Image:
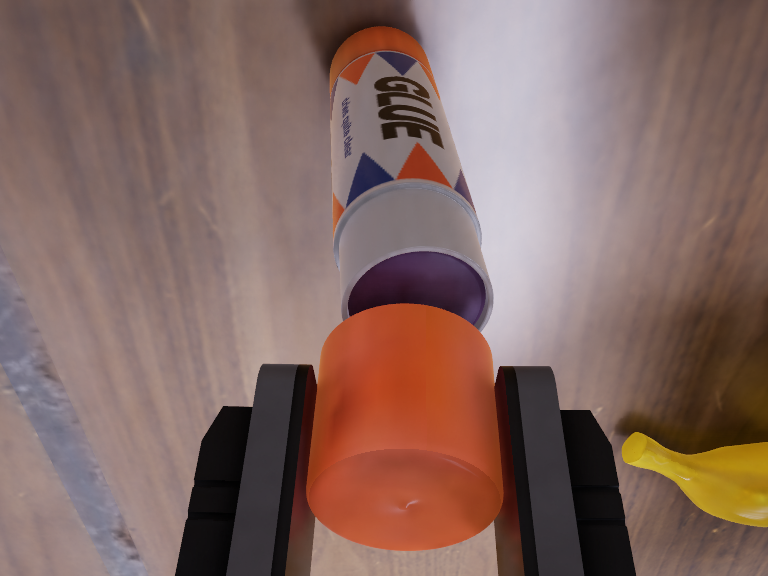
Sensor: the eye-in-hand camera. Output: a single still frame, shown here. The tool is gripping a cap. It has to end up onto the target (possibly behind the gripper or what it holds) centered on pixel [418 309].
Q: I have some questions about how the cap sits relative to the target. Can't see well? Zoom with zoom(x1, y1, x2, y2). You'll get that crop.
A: zoom(190, 150, 560, 520)
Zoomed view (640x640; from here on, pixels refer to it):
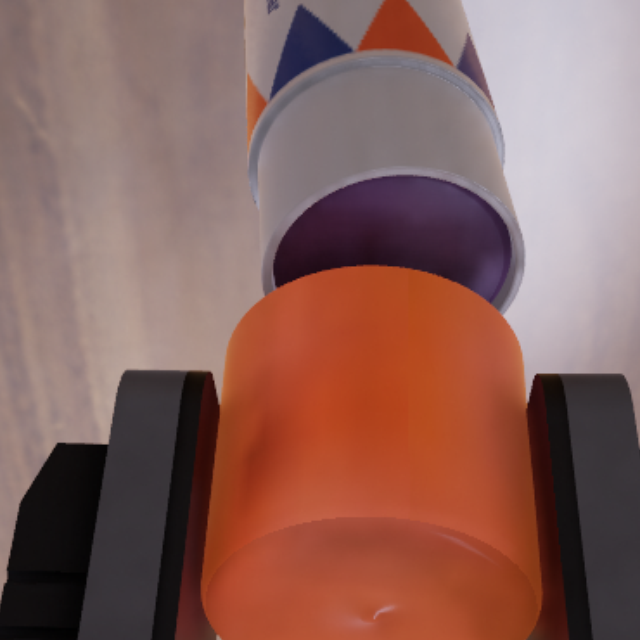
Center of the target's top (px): [394, 275]
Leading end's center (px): [373, 371]
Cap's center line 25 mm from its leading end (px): [370, 619]
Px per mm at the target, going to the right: 10.7
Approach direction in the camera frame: [-0.07, -0.63, 0.77]
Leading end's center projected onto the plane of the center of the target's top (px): [366, 317]
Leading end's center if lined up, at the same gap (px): [403, 328]
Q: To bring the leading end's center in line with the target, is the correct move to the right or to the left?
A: Right
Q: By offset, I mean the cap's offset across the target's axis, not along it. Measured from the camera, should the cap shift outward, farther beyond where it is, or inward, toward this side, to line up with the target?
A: Inward
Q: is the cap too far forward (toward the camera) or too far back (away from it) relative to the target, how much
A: too far back, 5 mm
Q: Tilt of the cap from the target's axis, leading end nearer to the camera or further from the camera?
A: Nearer
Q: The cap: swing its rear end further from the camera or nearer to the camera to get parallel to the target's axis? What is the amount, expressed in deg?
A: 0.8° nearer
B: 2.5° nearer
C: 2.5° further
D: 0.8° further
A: B
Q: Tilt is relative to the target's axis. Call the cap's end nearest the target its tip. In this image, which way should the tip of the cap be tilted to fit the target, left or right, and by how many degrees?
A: Left, 6.2 degrees
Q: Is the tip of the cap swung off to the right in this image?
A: Yes.
